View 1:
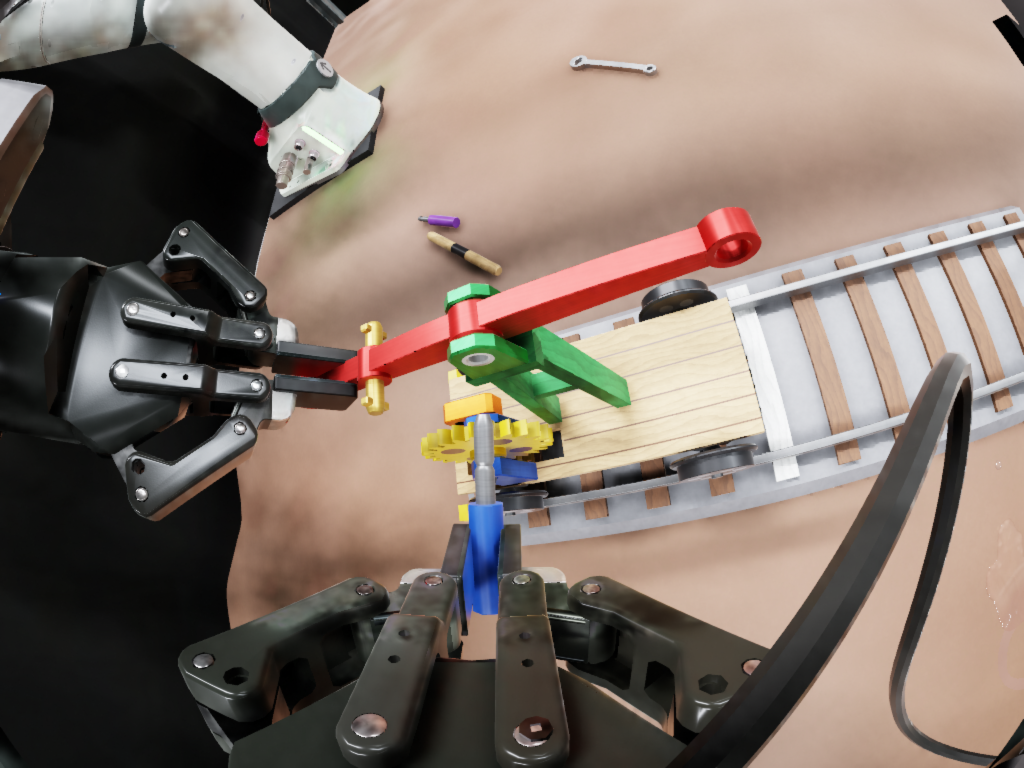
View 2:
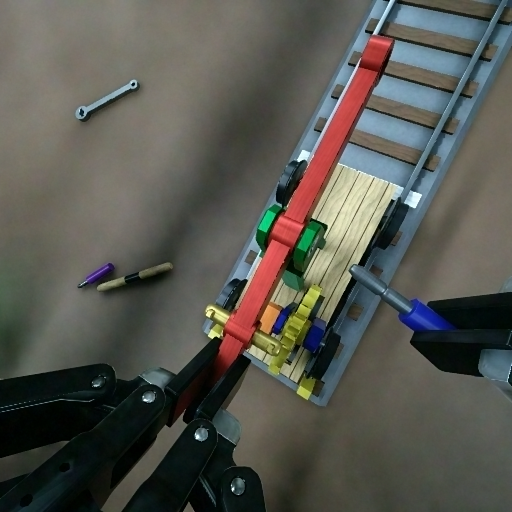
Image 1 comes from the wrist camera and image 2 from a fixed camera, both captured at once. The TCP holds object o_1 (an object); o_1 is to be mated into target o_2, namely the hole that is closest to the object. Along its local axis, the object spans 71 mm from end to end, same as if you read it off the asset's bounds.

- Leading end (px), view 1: (483, 414)
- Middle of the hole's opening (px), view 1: (478, 359)
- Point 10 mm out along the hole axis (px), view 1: (480, 385)
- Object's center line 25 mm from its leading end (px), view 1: (485, 485)
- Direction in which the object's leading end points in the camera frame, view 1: [-0.03, -0.99, 0.11]
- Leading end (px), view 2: (351, 267)
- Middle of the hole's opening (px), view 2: (313, 246)
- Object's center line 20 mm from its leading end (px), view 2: (387, 293)
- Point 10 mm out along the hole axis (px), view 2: (332, 255)
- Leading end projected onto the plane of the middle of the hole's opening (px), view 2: (312, 248)
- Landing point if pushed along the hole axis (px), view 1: (477, 361)
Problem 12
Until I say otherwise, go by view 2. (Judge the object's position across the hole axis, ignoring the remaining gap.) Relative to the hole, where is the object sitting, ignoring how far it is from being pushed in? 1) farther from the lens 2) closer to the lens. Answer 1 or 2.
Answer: 1
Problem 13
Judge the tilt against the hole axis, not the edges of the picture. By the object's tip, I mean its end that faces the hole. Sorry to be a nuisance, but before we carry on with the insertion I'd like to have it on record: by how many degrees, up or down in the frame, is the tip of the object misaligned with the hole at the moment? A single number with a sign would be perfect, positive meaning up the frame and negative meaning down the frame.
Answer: +11.4°
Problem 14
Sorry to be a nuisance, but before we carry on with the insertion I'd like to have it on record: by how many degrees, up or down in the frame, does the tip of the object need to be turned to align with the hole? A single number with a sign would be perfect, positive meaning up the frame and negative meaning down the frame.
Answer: -11.4°
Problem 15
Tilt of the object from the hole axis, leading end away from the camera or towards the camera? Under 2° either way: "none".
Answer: Towards
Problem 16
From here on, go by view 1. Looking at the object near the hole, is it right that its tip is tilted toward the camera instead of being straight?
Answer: Yes
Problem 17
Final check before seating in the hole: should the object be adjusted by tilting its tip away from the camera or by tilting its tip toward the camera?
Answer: It should be adjusted by tilting its tip 13.3° away from the camera.
